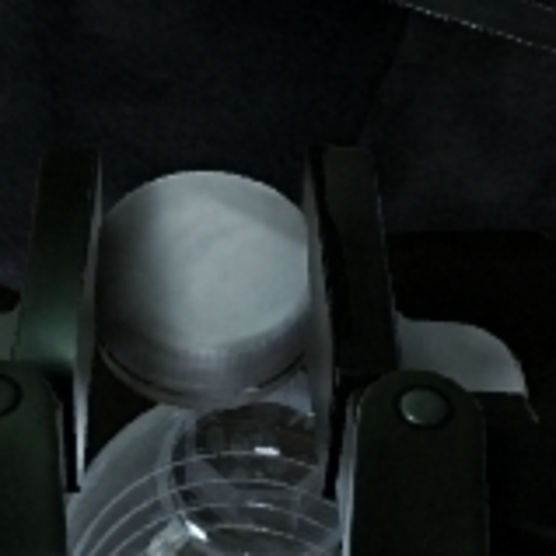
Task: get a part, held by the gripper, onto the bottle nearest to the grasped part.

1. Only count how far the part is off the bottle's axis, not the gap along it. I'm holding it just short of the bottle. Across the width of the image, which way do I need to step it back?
To the right.
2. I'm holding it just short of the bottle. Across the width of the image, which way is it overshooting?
To the left.
